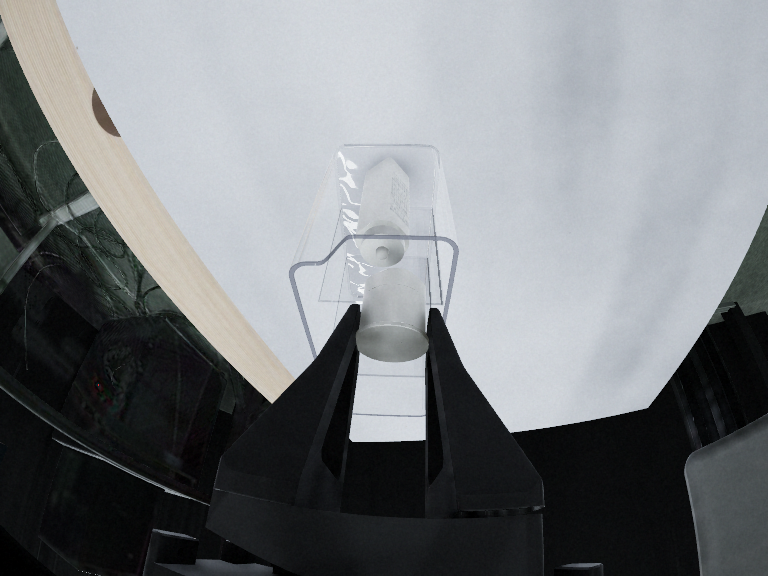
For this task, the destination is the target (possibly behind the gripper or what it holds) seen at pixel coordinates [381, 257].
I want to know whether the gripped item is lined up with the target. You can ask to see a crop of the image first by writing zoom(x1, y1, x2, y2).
zoom(350, 230, 490, 370)
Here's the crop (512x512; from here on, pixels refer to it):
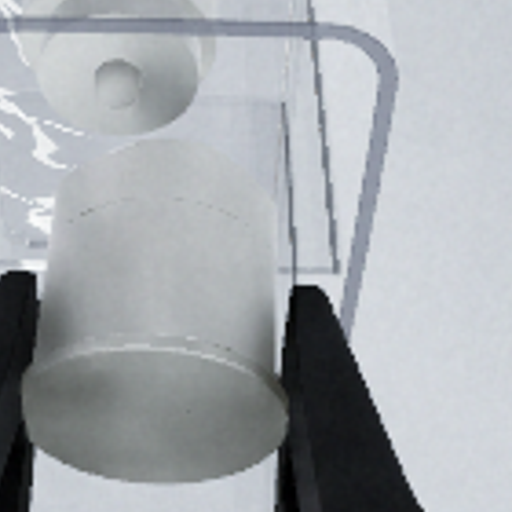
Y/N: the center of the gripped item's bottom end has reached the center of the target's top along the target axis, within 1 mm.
No
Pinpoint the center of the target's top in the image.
(115, 99)
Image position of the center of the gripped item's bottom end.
(164, 212)
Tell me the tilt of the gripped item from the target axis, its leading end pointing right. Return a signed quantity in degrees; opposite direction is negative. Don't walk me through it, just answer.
1
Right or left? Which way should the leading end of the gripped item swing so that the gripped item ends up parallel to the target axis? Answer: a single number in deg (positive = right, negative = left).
-1
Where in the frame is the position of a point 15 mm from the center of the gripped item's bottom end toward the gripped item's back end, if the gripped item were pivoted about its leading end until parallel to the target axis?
(160, 321)
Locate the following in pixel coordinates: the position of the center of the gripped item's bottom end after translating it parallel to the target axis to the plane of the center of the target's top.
(168, 116)
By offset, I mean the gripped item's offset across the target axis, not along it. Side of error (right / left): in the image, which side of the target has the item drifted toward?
Right
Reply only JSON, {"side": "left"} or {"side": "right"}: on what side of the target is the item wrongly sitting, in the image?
{"side": "right"}
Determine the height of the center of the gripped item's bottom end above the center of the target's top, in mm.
15.5
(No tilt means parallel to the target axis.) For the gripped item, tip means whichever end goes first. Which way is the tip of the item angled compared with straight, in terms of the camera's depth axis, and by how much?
Toward the camera, 4°
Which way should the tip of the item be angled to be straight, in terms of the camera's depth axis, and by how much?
Away from the camera, 4°
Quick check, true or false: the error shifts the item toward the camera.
False
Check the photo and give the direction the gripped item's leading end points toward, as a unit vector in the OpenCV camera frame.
[0.07, -0.78, 0.63]
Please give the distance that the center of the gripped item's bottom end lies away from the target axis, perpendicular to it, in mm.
6.6
